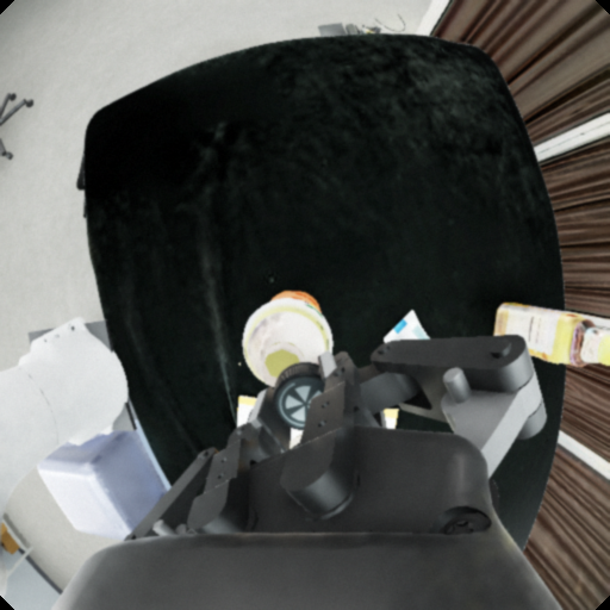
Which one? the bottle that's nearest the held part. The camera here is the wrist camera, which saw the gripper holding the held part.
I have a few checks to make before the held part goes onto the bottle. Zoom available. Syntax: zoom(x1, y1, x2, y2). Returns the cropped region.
zoom(240, 310, 380, 450)
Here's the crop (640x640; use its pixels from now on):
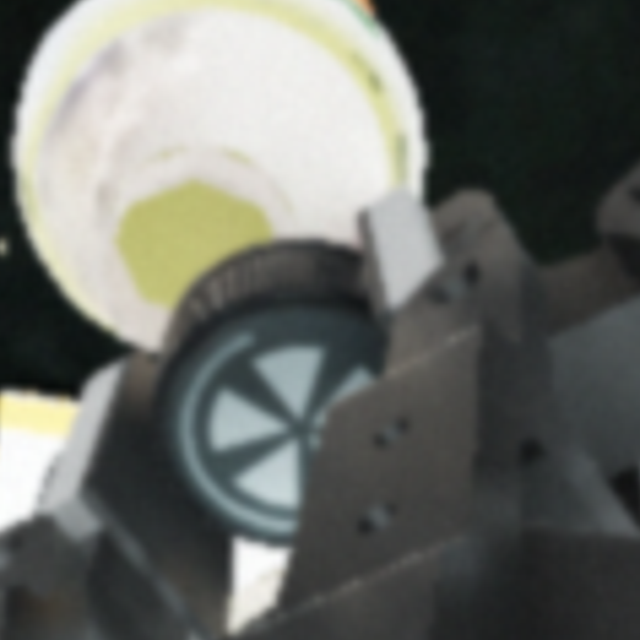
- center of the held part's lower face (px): (297, 366)
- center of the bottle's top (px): (195, 270)
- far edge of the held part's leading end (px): (286, 485)
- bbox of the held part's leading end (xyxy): [159, 237, 434, 484]
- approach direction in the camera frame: [-0.01, -0.10, 0.99]
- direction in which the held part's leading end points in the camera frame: [-0.03, -0.13, 0.99]
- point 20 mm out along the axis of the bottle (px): (183, 330)
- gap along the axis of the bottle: 11.1 mm
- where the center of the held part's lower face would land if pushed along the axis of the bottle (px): (296, 331)
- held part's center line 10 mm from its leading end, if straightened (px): (298, 401)
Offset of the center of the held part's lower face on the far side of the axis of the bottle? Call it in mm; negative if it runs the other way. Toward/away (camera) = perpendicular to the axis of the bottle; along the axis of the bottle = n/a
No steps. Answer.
6.9
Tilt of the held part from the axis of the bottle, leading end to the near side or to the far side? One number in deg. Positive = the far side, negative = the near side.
-2
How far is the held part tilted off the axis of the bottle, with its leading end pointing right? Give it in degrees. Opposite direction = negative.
-1
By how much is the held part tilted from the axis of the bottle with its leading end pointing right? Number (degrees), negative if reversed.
-1
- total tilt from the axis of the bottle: 2°
